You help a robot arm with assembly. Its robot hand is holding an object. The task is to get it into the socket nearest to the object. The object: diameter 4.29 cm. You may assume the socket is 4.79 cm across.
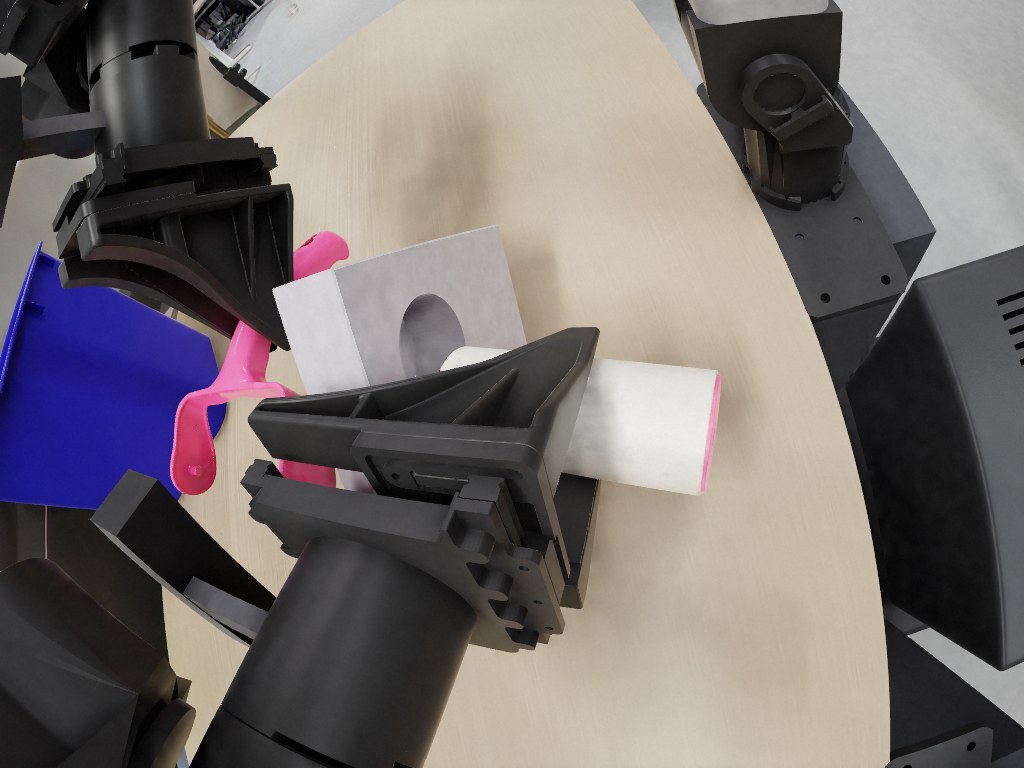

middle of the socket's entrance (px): (436, 350)
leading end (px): (459, 398)
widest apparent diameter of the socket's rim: 114 px
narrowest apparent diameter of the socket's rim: 66 px
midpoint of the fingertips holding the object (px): (590, 378)
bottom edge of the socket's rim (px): (441, 407)
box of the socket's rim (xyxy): [399, 293, 466, 407]
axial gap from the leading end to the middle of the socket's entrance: 8.6 mm
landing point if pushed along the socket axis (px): (442, 399)
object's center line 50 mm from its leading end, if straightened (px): (575, 390)

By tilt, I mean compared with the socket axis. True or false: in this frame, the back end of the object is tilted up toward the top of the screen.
False

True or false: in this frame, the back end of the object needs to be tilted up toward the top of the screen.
True

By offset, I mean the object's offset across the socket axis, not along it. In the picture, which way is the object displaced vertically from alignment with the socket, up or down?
Down

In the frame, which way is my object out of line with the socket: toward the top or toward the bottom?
bottom
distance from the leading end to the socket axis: 21.0 mm
